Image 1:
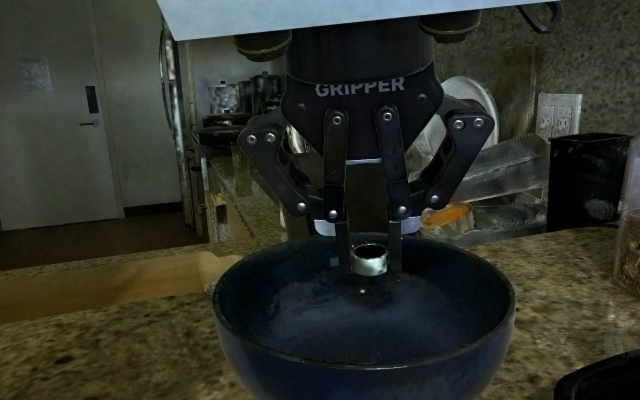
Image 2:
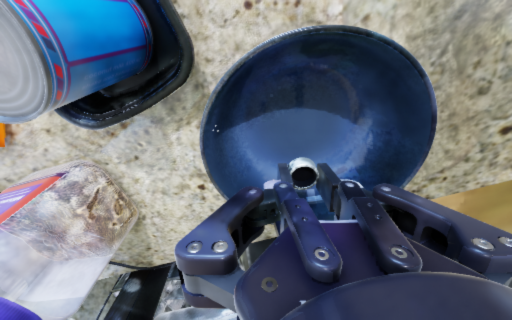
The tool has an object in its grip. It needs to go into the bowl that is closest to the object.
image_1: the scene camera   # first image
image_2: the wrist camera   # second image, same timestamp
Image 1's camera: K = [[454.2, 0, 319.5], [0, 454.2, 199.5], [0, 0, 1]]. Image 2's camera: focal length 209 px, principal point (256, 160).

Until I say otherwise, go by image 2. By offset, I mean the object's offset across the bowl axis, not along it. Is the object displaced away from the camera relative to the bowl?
Yes

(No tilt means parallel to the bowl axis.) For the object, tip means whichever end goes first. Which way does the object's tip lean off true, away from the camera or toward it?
Away

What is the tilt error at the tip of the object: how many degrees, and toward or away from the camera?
4° away from the camera

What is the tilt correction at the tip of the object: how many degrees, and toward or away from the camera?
4° toward the camera

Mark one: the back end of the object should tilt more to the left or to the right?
left

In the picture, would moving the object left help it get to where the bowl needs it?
No

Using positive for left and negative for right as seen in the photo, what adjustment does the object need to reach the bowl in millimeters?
-9.5 mm
